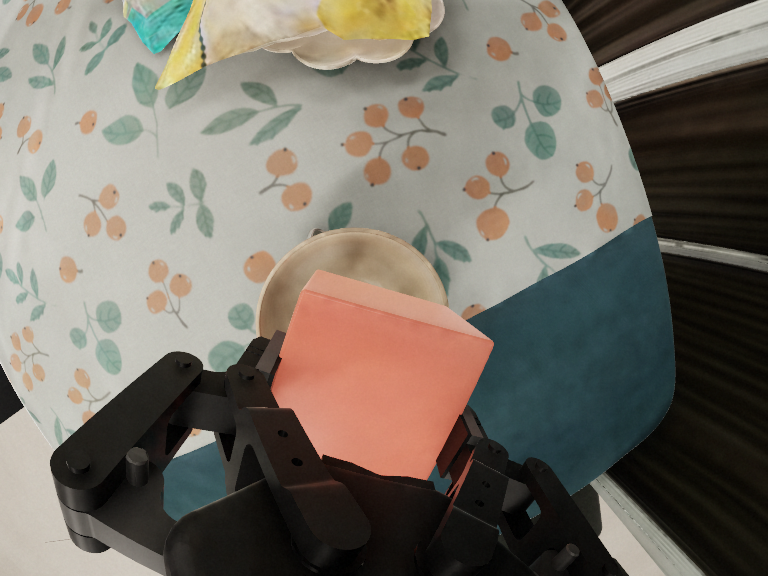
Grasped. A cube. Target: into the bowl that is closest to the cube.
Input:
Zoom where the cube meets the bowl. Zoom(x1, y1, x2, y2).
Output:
zoom(180, 150, 540, 510)
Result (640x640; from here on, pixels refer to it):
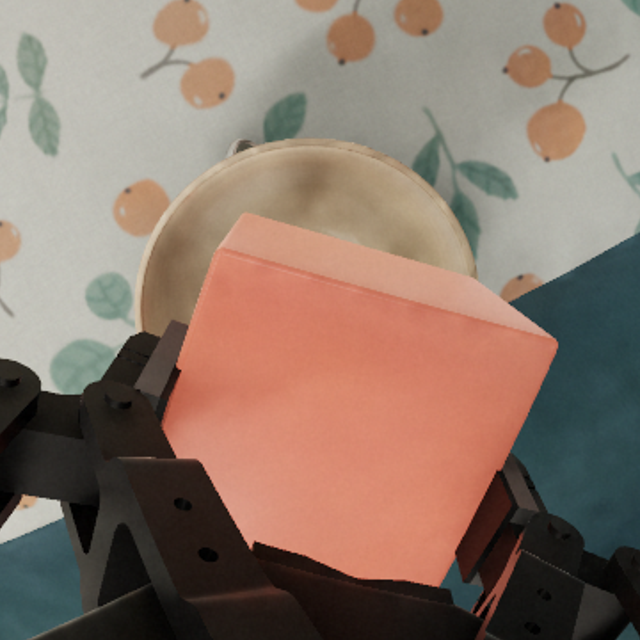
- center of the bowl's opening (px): [309, 317]
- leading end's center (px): [317, 359]
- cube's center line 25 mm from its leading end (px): [321, 389]
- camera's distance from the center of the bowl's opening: 21.7 cm
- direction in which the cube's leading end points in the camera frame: [-0.11, -0.15, 0.98]
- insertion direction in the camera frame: [-0.12, -0.18, 0.98]
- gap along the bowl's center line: 2.39 cm
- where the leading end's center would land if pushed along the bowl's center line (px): [313, 334]
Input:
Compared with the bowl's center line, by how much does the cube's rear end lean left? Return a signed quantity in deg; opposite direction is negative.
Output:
1
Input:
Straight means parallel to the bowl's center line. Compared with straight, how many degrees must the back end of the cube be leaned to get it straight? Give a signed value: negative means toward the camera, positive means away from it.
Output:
+2°
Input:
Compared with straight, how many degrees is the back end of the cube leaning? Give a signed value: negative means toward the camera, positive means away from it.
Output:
-2°
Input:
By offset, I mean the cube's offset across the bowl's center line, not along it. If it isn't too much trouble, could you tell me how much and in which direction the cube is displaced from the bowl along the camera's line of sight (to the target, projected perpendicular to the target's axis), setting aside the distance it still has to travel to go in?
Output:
6.0 mm away from the camera
